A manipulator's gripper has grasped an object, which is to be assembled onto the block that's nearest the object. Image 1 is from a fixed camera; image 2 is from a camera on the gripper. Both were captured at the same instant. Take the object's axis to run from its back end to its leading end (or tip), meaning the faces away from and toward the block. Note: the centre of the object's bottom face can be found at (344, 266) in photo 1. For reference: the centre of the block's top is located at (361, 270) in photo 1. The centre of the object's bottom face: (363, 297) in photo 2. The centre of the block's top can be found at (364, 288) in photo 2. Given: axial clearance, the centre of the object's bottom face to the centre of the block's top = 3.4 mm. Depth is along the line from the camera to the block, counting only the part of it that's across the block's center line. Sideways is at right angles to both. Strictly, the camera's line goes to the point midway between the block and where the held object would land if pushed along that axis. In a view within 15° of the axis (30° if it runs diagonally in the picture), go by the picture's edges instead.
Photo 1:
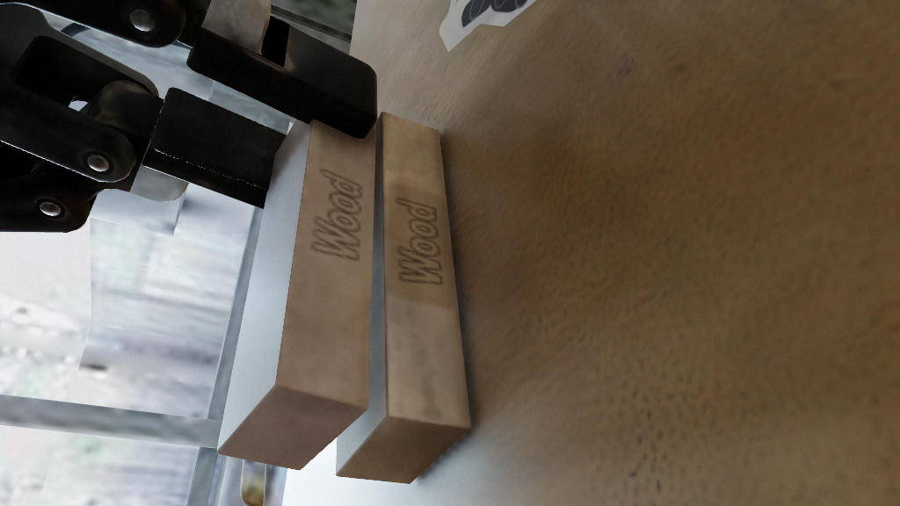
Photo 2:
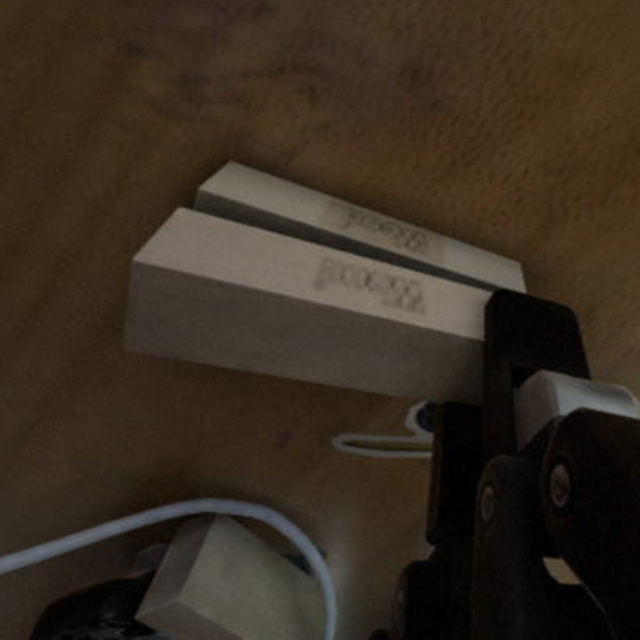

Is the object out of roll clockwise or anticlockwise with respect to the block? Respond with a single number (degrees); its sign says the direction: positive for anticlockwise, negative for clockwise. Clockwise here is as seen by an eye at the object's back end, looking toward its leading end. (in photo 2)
1.1

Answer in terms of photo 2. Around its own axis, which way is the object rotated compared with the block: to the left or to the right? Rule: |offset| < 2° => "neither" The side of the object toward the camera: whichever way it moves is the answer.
neither

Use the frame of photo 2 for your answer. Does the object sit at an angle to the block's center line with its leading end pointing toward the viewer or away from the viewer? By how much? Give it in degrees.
Toward, 8.1°

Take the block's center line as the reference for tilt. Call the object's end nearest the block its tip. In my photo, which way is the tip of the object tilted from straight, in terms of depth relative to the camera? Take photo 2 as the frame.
Toward the camera
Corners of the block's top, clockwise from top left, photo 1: (382, 107), (388, 417), (333, 480), (344, 183)
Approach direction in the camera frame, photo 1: [0.89, 0.23, 0.39]
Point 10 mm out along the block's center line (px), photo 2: (355, 317)
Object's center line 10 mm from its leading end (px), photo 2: (354, 333)
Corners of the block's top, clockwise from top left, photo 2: (195, 185), (529, 294), (487, 363), (169, 282)
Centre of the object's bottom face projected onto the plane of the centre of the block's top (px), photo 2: (366, 288)
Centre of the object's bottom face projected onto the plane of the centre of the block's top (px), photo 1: (360, 270)

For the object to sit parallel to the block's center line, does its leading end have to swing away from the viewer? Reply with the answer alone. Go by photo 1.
No

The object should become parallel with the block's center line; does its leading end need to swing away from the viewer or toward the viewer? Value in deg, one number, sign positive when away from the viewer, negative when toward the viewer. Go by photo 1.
-4.6
